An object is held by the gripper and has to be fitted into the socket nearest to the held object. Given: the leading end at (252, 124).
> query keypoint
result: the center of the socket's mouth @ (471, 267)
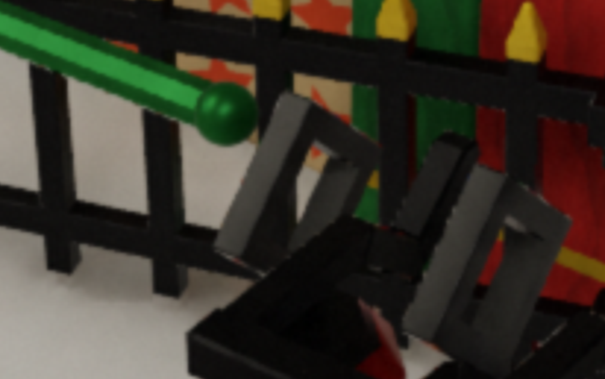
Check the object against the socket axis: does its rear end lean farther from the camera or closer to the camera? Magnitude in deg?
0°
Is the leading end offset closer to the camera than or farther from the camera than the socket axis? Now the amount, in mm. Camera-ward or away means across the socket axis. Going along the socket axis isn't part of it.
farther, 1.0 mm
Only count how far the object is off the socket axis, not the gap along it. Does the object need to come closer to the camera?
Yes.
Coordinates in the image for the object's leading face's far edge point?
(266, 130)
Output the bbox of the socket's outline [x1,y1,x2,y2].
[426, 201, 515, 330]
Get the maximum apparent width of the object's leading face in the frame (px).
59 px
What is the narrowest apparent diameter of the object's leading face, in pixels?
31 px
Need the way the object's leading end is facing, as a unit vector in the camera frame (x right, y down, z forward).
[0.70, 0.30, -0.65]
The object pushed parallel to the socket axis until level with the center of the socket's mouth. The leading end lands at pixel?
(496, 220)
